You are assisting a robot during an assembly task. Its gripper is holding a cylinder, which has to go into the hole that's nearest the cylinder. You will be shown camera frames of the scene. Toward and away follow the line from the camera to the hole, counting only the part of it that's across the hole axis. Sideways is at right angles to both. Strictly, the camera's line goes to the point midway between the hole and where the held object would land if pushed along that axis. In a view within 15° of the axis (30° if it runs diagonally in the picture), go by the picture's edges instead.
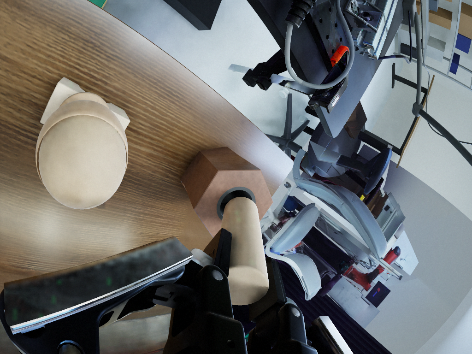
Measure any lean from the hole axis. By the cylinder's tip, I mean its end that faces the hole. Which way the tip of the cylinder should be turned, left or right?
It should be turned to the left.

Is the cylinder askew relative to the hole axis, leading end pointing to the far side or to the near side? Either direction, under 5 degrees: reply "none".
Far side

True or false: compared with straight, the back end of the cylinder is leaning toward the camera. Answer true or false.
true

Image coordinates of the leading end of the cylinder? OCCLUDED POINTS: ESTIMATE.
[240, 212]

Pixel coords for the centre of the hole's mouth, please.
[236, 206]

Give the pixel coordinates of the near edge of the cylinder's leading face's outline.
[231, 198]

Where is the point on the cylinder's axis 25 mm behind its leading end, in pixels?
[240, 226]

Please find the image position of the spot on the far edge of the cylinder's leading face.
[249, 224]

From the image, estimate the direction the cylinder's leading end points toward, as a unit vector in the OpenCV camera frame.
[0.03, -0.27, 0.96]

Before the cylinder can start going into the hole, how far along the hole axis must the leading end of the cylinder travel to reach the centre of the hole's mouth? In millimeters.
11 mm

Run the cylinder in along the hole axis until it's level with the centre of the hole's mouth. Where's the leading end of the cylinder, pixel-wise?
[236, 206]
